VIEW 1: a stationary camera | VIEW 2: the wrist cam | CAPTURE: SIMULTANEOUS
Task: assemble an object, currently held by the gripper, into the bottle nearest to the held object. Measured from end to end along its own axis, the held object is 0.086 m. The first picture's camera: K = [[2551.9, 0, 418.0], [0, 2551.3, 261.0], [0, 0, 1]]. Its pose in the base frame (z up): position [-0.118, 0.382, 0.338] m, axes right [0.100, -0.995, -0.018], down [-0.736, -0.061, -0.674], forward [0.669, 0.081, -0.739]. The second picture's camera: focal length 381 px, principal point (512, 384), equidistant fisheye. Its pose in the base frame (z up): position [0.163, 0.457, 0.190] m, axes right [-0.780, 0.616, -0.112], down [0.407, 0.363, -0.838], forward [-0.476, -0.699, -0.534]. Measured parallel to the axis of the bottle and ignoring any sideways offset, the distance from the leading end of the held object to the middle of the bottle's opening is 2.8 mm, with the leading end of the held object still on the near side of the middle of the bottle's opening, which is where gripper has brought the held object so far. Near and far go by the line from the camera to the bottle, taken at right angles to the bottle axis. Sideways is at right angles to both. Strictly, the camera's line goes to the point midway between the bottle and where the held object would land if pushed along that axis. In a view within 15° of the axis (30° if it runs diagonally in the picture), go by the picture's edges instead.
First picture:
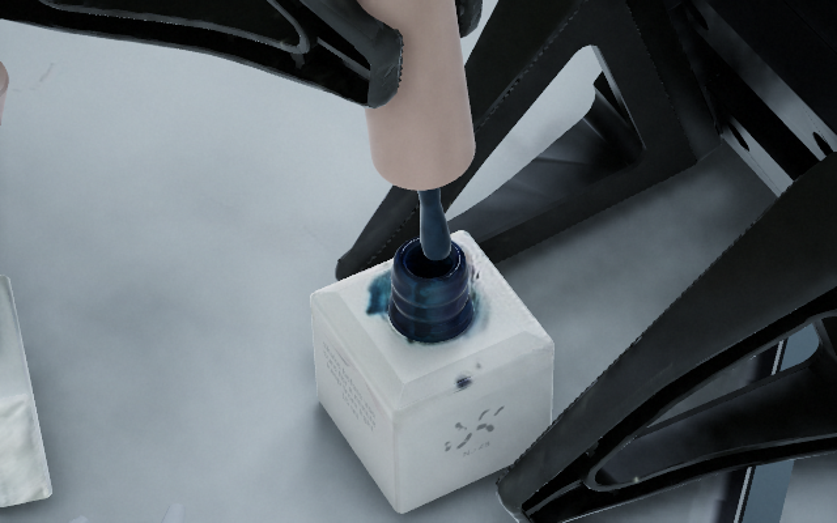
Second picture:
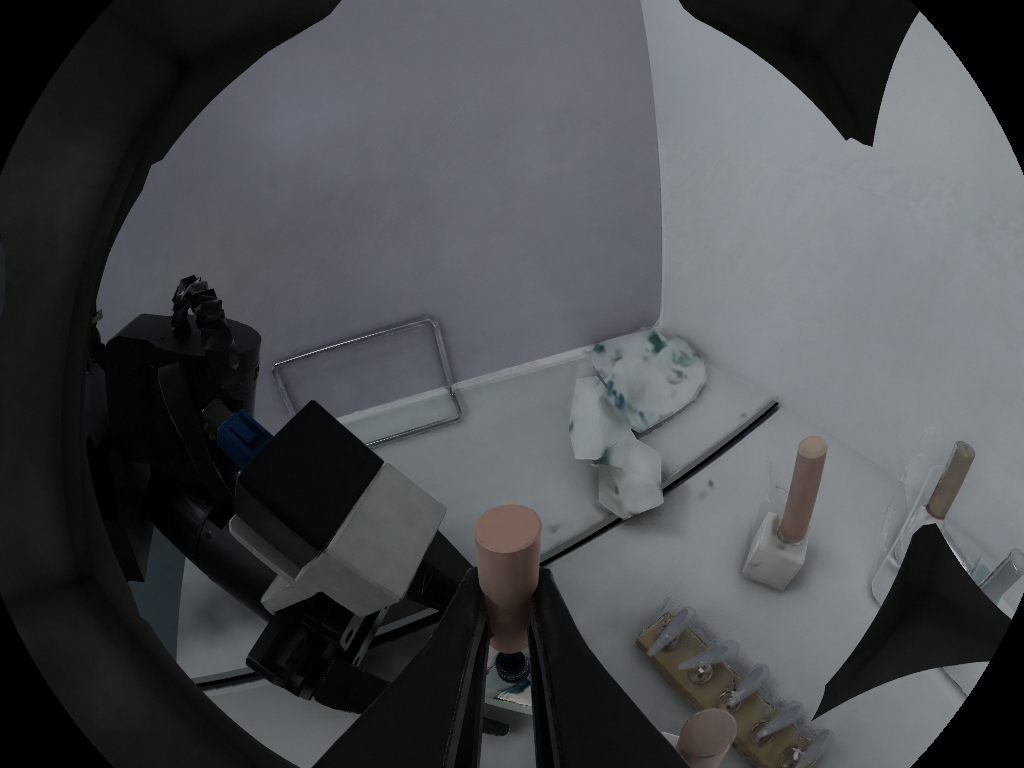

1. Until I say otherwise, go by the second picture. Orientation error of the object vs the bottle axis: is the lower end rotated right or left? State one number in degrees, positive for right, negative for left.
-6.0
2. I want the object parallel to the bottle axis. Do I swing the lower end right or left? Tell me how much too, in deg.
6.0° right
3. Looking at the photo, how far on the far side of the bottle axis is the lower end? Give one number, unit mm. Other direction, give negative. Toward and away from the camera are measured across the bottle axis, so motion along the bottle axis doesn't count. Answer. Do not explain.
1.8
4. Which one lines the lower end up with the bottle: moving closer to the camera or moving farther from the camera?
Closer
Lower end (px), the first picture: (437, 253)
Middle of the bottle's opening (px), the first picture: (429, 258)
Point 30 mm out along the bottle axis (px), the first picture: (426, 121)
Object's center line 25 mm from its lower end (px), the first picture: (423, 150)
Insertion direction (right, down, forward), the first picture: [0.02, 0.67, 0.74]
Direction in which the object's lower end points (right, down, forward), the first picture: [0.09, 0.61, 0.79]
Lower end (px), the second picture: (509, 653)
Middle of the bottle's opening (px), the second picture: (510, 660)
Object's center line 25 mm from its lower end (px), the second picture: (509, 632)
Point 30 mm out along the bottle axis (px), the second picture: (498, 635)
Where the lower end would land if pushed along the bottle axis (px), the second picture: (510, 655)
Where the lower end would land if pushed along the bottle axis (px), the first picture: (437, 265)
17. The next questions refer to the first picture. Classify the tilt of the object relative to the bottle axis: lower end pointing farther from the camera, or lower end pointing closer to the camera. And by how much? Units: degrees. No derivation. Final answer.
4.7° farther
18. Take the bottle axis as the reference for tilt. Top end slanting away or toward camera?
toward
